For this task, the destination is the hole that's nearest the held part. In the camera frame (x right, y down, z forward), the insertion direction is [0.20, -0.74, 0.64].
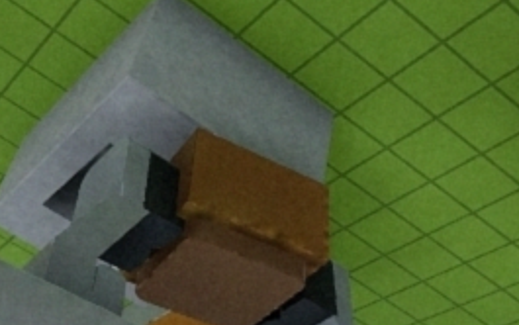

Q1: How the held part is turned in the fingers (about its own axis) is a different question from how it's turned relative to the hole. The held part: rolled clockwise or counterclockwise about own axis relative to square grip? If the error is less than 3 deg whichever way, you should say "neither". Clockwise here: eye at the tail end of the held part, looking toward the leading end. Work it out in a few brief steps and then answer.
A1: Across its leading end, its midline runs from [162, 168] to [287, 222]
Square in the fingers, that would run from [168, 162] to [280, 227]
So it's rolled about 10° counterclockwise
Final answer: Counterclockwise
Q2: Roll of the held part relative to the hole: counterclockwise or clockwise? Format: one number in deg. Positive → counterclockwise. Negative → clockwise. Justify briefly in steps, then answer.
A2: Across its leading end, its midline runs from [162, 168] to [287, 222]
Matched to the hole, that would run from [167, 163] to [282, 226]
So it's rolled about 7° counterclockwise
Final answer: 7
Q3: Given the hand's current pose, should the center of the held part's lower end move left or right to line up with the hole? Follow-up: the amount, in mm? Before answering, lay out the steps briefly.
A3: Leading end at [226, 196], hole at [132, 211]
Gap along the axis ≈ 3.9 mm
Pushed straight in, it lands at [230, 182]
Its miss has a component of 84.5 px right
Scale that way ≈ 4.35 px/mm
Offset = 84.5 / 4.35 = 19.4 mm
Final answer: 19.4 mm left
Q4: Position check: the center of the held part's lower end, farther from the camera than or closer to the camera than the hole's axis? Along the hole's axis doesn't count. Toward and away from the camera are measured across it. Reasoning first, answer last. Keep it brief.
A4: Leading end at [226, 196], hole at [132, 211]
Gap along the axis ≈ 3.9 mm
Pushed straight in, it lands at [230, 182]
Its miss has a component of 56.2 px closer to the camera
Scale that way ≈ 2.63 px/mm
Offset = 56.2 / 2.63 = 21.4 mm
Final answer: Closer
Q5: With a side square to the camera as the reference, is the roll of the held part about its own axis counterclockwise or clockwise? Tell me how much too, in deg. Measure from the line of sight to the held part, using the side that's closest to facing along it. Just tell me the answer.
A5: 27 deg clockwise
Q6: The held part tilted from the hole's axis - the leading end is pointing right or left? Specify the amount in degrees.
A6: 7 deg left
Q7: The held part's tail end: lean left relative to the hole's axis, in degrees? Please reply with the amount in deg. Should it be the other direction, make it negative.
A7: -7
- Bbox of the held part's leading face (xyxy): [130, 125, 329, 254]
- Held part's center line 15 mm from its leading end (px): [221, 253]
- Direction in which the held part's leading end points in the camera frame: [0.08, -0.76, 0.65]
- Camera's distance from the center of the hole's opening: 19.1 cm
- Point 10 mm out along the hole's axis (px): [121, 245]
